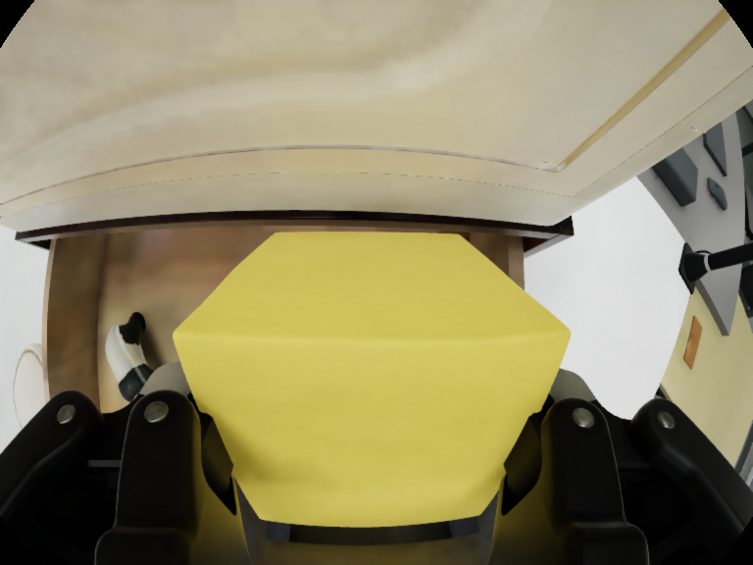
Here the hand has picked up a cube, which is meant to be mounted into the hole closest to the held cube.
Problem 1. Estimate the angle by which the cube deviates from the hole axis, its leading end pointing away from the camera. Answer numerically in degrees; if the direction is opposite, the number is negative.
7
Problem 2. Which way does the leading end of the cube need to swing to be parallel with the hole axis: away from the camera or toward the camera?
Toward
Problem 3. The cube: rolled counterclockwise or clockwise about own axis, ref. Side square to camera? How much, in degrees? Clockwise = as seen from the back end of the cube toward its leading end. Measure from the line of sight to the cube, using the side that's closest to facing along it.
Counterclockwise, 2 degrees
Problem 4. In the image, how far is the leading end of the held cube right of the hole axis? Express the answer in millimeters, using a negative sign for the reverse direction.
-0.5
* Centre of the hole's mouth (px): (369, 466)
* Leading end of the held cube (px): (367, 443)
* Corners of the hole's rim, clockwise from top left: (295, 410), (437, 408), (481, 532), (263, 538)
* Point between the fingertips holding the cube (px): (369, 320)
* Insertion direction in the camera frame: [-0.02, 0.97, 0.26]
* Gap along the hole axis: 12.0 mm
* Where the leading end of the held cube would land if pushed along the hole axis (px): (367, 466)
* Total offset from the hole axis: 0.5 mm
